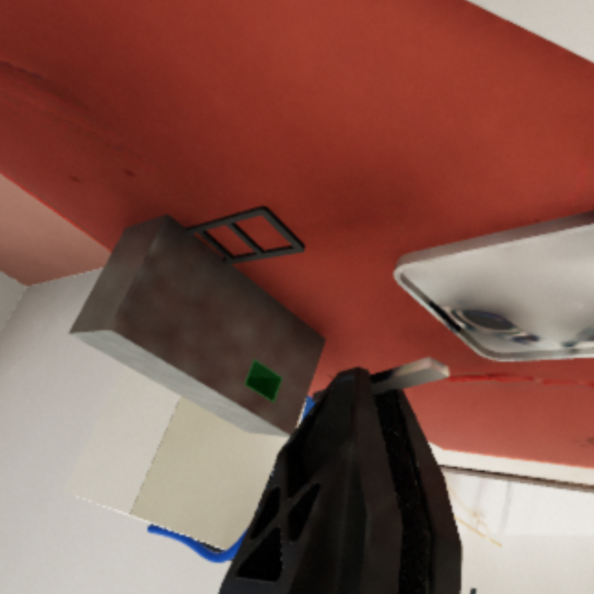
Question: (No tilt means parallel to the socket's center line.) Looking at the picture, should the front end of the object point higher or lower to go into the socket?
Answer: higher
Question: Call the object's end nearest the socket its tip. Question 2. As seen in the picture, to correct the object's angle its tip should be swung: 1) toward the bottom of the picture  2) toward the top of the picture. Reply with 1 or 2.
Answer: 2
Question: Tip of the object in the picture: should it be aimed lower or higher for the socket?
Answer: higher
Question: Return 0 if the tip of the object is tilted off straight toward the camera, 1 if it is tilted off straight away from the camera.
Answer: 1
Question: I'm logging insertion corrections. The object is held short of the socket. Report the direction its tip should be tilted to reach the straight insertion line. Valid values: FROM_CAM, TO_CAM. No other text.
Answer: TO_CAM
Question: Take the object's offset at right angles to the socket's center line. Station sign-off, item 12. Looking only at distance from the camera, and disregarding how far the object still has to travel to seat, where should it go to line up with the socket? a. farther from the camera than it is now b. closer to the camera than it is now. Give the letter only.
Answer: a
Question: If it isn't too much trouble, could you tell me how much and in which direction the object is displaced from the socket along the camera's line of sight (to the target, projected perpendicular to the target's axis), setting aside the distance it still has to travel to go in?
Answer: 5.7 mm toward the camera
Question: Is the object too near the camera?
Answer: Yes
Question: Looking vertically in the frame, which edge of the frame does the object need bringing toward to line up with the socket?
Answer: The top edge
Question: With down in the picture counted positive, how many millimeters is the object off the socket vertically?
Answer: 4.2 mm
